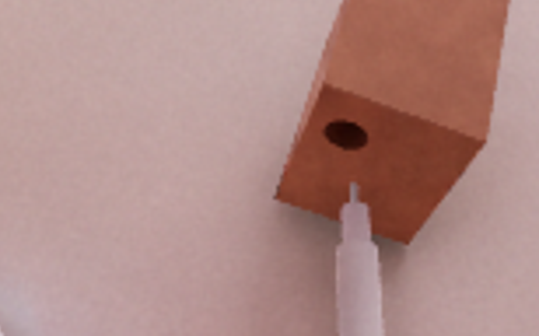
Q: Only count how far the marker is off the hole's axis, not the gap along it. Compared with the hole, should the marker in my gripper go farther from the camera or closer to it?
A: It should go closer to the camera.

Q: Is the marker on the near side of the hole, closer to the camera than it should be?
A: No

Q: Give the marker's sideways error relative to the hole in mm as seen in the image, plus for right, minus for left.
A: +4.2 mm

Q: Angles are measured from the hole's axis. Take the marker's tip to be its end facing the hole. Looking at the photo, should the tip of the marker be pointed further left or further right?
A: It should be pointed further right.

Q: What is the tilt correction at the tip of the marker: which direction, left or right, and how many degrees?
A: Right, 15°

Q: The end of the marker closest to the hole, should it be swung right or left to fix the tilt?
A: It should be swung right.
